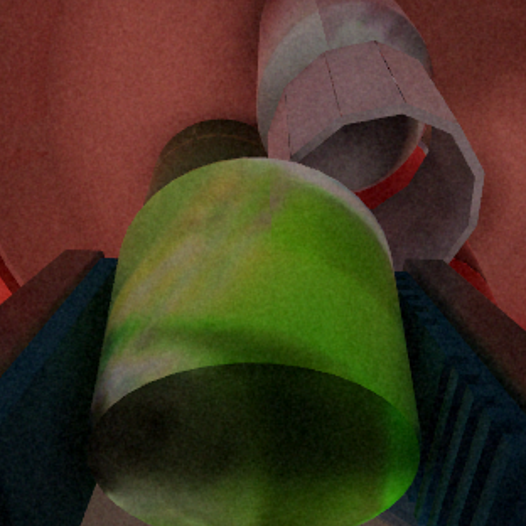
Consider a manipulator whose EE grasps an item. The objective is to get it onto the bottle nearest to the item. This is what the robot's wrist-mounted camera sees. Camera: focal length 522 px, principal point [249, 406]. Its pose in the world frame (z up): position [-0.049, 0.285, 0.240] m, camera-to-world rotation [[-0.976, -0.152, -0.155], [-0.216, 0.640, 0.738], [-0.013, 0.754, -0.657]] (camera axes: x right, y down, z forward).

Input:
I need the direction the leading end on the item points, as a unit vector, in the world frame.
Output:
[0.01, -0.03, -1.00]
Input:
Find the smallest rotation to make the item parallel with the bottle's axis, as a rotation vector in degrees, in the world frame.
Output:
[2, 0, 0]
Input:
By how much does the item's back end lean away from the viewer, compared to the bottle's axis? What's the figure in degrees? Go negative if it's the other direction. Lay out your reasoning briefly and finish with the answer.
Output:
If it were straight, the item would be seen about 36° from end-on
It's seen about 38° from end-on
Its back end leans 38 - 36 = 2° away from the viewer, so its leading end points toward the viewer
Answer: 2
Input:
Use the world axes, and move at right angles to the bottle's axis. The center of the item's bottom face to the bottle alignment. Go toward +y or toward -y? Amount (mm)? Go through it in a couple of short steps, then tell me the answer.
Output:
Move to the right ≈ 20.0 mm, along [-0.91, -0.41, 0.00]
Move away from the viewer ≈ 0.6 mm, along [-0.41, 0.91, 0.00]
y: 20.0 × -0.41 + 0.6 × 0.91 = -7.7 mm
Answer: -y, 7.7 mm
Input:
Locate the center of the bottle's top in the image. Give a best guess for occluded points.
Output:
[374, 217]
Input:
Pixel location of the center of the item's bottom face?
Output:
[254, 287]
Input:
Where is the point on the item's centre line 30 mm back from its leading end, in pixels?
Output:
[253, 449]
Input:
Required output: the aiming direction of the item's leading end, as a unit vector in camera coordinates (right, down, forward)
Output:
[0.01, -0.77, 0.64]
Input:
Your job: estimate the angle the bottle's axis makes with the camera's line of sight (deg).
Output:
31°
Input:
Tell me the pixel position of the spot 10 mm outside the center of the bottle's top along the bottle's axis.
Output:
[383, 251]
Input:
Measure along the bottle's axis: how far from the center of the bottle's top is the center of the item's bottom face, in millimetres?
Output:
14.5 mm
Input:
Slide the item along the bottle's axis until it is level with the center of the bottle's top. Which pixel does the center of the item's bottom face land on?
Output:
[255, 236]
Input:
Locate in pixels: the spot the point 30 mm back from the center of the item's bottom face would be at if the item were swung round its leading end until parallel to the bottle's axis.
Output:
[252, 445]
